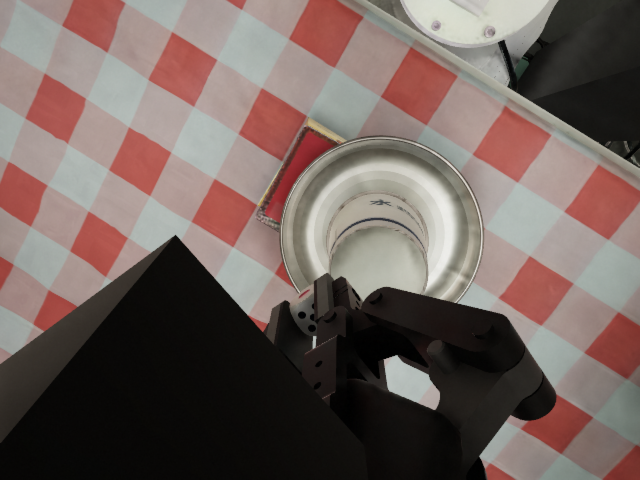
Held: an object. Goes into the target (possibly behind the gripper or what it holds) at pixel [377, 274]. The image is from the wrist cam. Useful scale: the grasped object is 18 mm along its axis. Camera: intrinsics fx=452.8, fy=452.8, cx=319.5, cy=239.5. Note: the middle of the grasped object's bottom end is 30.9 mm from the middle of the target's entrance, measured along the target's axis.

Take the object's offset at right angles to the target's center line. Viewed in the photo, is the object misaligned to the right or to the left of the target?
Left

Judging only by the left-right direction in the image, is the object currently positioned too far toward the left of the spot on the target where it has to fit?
Yes

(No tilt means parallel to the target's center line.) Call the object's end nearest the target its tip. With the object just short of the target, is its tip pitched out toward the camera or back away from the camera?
Out toward the camera

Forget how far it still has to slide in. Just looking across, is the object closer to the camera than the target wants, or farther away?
farther away

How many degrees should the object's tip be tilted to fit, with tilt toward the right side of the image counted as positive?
3°

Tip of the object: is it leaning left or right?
Left.
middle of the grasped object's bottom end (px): [317, 301]
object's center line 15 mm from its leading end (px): [314, 314]
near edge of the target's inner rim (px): [386, 227]
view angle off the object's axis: 23°
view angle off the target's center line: 16°
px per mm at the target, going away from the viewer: 1.8
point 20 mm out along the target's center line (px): [377, 285]
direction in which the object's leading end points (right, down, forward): [0.08, -0.26, 0.96]
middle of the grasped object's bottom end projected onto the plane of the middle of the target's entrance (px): [324, 282]
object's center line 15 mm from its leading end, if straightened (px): [313, 312]
